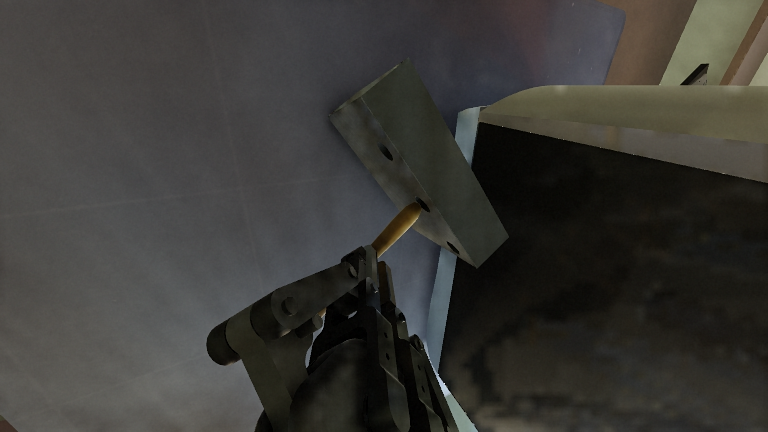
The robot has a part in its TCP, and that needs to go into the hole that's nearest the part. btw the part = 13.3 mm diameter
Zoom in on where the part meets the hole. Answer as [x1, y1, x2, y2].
[340, 160, 440, 260]
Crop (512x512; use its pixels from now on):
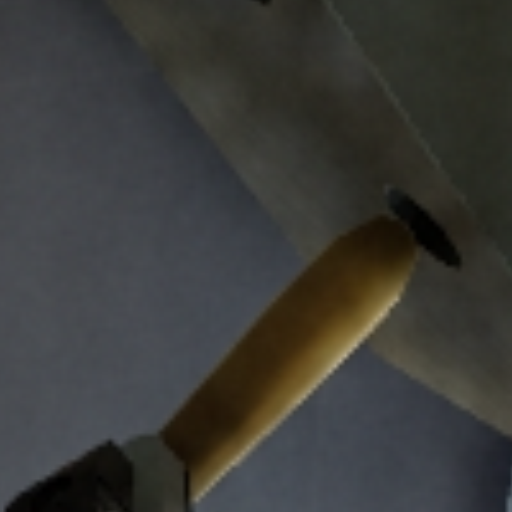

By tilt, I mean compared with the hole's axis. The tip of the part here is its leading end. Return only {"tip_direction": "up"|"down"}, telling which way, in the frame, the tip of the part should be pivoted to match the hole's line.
{"tip_direction": "down"}

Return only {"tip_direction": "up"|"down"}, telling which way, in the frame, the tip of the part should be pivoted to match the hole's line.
{"tip_direction": "down"}

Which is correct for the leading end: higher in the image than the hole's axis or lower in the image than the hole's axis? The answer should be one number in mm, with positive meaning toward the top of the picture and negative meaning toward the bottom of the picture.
1.8

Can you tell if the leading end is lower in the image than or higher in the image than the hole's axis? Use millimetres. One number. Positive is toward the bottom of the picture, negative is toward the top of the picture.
-1.8

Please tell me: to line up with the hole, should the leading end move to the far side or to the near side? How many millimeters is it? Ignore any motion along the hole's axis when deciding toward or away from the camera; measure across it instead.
Unclear from this view: probably between 4.0 mm to the near side and 9.0 mm to the far side. I'd look again from closer, or from another side.

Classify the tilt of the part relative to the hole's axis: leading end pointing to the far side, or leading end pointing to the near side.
far side

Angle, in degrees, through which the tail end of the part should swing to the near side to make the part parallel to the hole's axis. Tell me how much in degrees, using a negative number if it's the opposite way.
-12

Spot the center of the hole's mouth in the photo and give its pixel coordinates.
(422, 228)

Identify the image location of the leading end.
(404, 228)

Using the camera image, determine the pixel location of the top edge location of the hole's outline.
(384, 187)

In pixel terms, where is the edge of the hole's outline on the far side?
(412, 237)

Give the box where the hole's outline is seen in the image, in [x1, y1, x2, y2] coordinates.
[384, 187, 461, 268]

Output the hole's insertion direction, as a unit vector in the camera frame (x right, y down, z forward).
[0.74, -0.66, 0.12]

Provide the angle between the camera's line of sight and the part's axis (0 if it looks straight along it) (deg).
64 degrees

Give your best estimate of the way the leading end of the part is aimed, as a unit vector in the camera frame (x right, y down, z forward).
[0.67, -0.67, 0.33]

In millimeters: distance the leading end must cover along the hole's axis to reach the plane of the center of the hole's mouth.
2.1 mm

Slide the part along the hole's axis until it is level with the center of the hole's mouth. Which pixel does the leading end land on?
(414, 219)

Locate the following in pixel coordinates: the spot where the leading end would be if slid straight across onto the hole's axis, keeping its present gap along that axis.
(412, 237)
